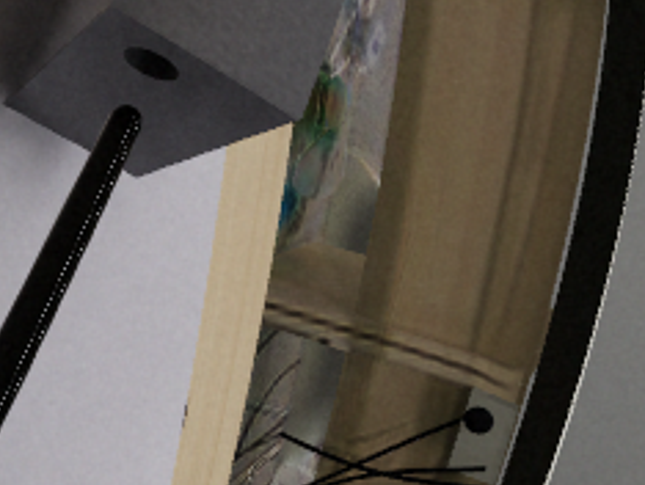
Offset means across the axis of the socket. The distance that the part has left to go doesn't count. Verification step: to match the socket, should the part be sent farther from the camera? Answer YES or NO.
NO
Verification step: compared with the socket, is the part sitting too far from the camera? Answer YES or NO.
YES
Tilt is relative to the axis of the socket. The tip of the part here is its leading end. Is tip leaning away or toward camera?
away
